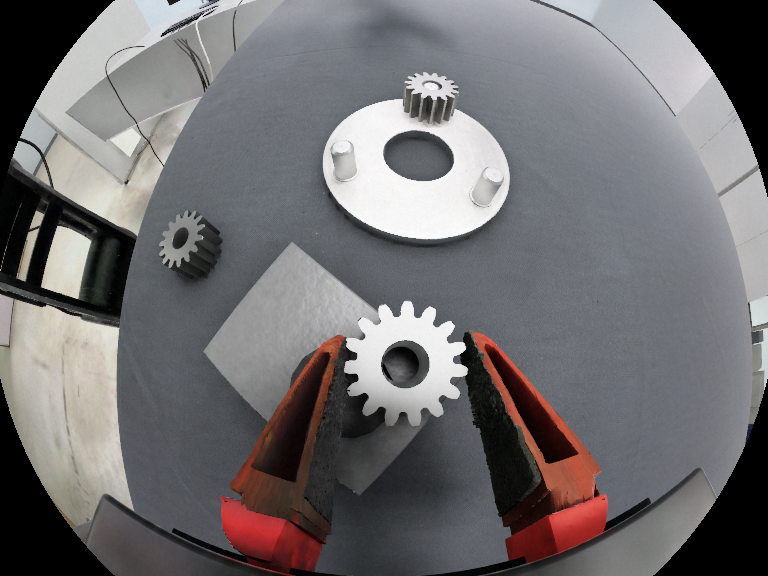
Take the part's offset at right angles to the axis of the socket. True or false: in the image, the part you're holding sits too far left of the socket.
False
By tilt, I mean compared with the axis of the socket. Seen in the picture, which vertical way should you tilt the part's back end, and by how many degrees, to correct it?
Down, 2°
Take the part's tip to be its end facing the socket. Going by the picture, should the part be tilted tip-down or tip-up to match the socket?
tip-up
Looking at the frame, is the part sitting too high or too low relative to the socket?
Too high
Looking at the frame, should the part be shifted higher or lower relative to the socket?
Lower
